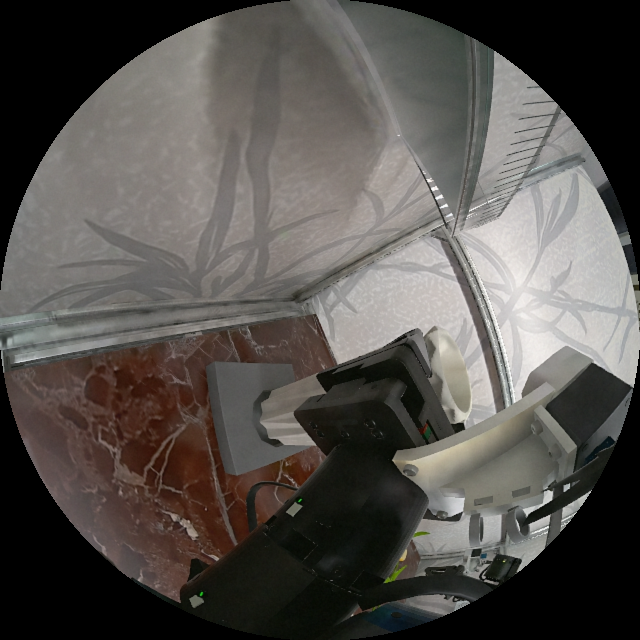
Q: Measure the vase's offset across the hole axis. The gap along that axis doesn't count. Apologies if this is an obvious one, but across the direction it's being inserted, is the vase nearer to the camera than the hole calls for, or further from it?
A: further
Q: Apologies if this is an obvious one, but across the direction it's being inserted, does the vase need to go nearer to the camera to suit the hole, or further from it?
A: nearer
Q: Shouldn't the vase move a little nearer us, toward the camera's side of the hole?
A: Yes
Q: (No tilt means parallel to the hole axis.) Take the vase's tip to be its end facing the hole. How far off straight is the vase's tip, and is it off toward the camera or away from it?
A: 15°, away from the camera
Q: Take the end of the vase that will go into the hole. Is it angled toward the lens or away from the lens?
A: Away from the lens
